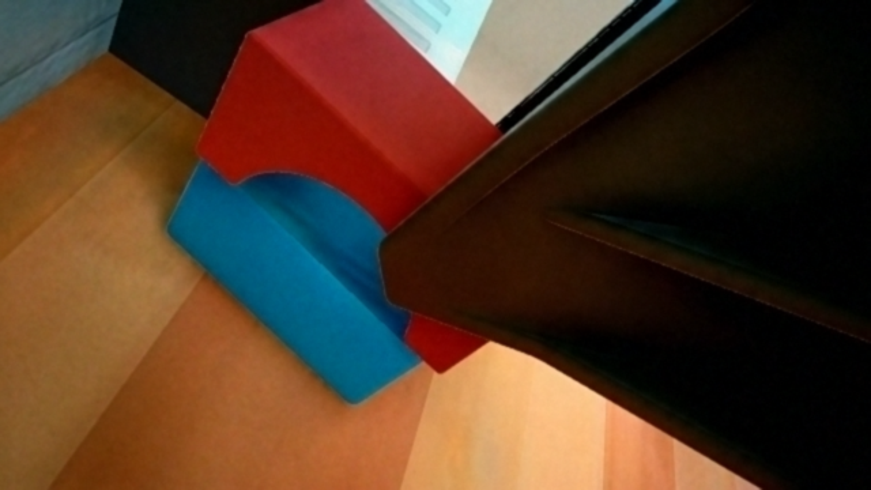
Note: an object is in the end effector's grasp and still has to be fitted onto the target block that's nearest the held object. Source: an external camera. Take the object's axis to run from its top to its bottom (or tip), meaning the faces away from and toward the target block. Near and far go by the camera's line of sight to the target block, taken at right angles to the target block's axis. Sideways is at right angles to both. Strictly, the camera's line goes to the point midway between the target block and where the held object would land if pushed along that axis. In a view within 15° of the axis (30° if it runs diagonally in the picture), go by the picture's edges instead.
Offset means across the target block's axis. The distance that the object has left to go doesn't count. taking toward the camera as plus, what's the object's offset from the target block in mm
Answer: +2.8 mm
